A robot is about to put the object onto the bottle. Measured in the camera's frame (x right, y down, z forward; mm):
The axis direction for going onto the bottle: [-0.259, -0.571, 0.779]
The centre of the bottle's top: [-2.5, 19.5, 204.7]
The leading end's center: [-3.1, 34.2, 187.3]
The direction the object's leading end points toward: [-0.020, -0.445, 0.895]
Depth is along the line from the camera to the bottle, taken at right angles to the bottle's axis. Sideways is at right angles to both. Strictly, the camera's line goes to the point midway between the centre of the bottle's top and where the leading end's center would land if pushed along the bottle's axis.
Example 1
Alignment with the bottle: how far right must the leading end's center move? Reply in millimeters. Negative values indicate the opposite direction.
6.7
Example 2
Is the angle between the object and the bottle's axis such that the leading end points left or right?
Right
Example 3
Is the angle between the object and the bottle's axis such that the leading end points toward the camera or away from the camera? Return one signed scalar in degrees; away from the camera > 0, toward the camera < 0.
13
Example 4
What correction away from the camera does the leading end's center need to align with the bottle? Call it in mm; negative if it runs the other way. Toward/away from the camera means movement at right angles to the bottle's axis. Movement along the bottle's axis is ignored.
0.0
